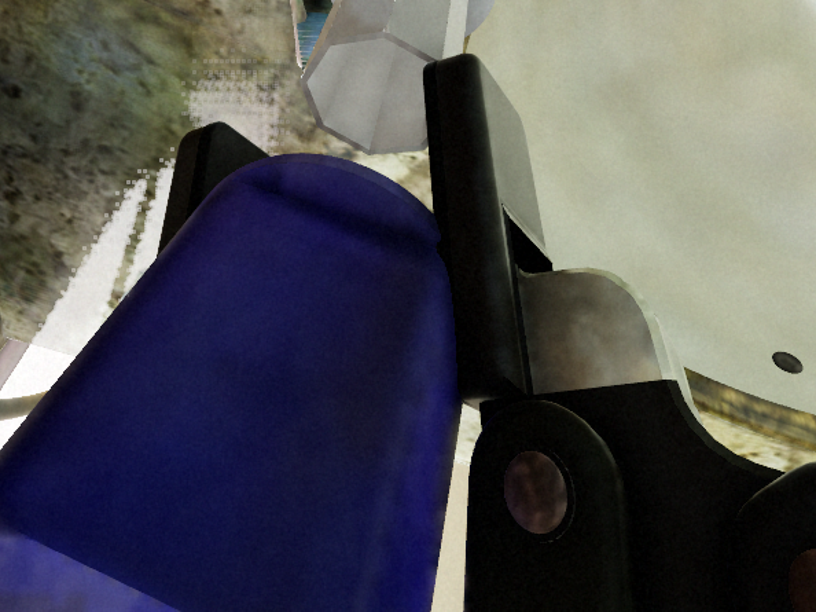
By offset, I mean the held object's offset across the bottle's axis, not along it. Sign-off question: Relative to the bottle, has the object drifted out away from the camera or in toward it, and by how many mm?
Out away from the camera, 6.6 mm
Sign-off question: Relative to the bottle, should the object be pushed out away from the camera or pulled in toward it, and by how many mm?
In toward the camera, 6.6 mm
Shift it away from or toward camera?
Toward
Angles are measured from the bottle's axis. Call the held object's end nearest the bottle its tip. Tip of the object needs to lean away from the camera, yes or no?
No
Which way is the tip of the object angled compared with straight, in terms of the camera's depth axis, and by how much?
Away from the camera, 13.4°
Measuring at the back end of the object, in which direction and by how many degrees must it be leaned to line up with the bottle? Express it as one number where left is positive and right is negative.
-6.7°
